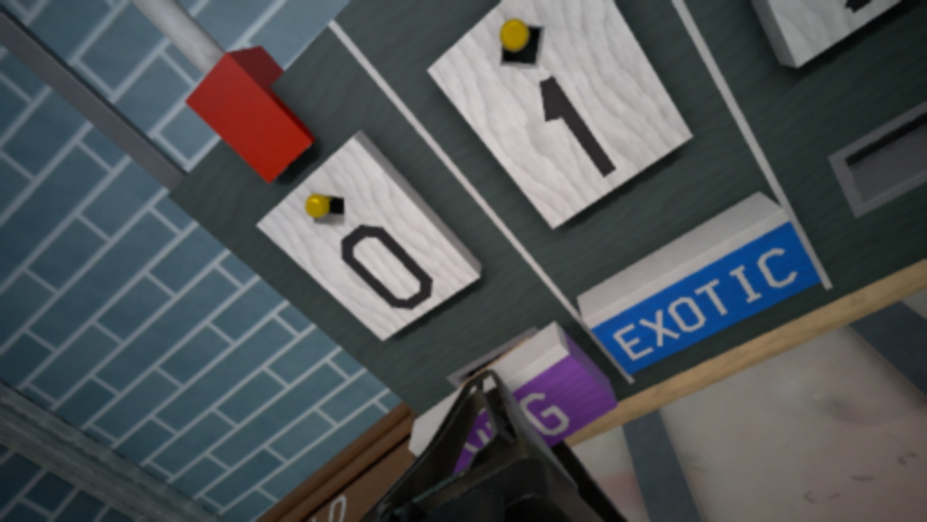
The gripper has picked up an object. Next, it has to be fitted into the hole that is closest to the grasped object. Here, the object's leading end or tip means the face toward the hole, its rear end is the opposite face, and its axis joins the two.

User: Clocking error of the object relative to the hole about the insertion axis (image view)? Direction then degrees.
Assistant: CCW 3 deg
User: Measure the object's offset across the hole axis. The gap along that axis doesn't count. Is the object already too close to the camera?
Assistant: Yes
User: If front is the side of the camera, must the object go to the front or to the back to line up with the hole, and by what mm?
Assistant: To the back, 3.3 mm.
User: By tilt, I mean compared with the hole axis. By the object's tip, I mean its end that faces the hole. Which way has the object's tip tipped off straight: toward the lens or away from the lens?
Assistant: Away from the lens, by 7°.
